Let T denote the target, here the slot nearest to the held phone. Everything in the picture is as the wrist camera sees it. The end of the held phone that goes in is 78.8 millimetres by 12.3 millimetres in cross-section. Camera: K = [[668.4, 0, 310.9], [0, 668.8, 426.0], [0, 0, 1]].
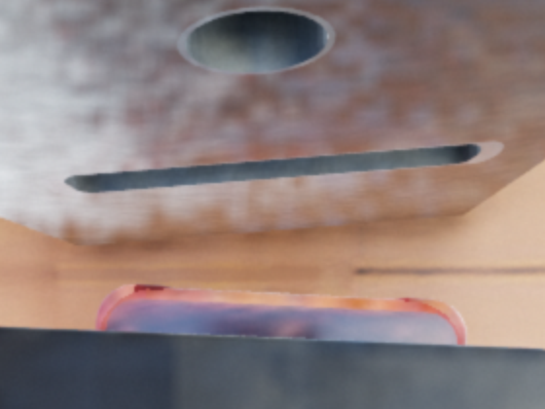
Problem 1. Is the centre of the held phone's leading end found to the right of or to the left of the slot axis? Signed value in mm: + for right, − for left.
0.3
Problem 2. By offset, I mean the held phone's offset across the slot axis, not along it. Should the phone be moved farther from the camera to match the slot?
No
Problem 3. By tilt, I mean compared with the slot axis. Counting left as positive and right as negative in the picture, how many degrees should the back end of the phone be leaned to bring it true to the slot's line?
-7.4°
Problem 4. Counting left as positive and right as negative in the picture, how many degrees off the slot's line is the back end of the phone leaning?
7.4°
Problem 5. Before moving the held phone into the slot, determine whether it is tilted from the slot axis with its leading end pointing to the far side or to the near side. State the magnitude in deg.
1.9° to the far side
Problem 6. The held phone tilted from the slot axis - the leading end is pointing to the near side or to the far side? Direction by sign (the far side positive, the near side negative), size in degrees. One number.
1.9
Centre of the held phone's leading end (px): (286, 291)
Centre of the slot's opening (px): (274, 169)
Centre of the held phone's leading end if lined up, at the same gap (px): (285, 290)
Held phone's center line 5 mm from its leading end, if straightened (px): (288, 315)
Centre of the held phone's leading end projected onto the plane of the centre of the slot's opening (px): (276, 175)
